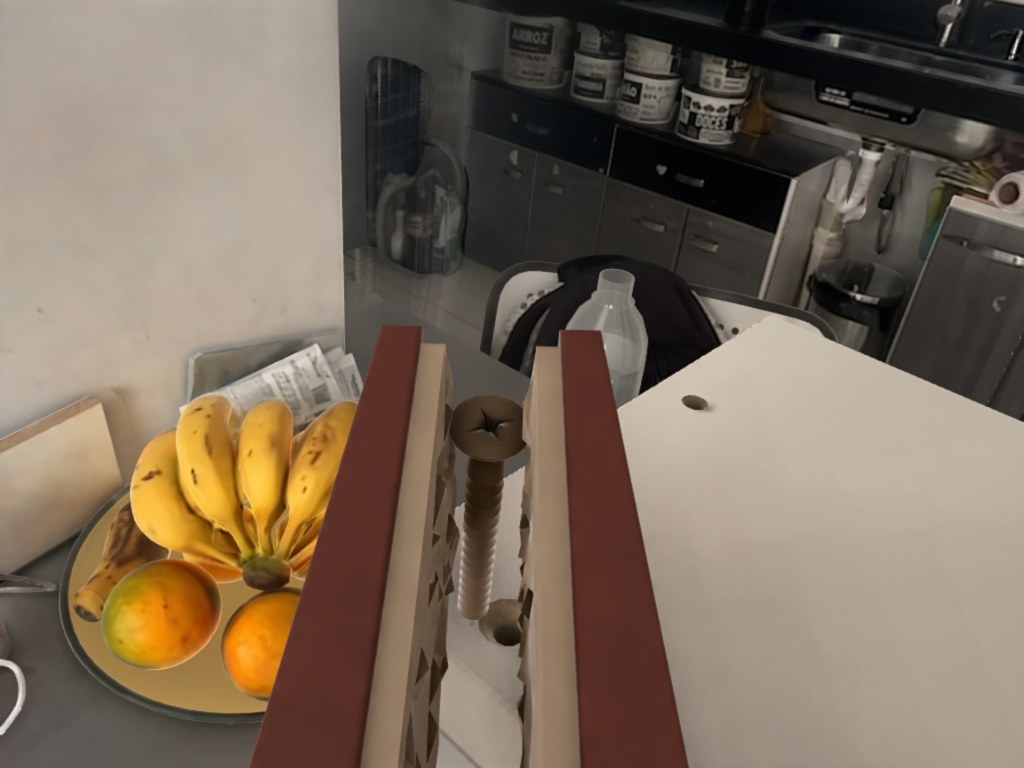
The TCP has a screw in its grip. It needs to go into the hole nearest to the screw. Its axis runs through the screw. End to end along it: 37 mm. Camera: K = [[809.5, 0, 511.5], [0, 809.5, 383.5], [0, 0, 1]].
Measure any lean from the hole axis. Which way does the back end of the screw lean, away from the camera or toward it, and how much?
Toward the camera, 13 degrees.

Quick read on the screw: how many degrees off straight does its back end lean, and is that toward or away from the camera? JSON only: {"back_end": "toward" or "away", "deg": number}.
{"back_end": "toward", "deg": 13}

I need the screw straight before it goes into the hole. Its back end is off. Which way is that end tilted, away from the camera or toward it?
Toward the camera.

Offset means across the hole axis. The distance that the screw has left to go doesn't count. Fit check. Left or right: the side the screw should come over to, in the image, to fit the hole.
Right

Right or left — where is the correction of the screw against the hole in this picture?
Right

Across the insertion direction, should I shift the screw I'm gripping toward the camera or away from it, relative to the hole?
I should shift it away from the camera.
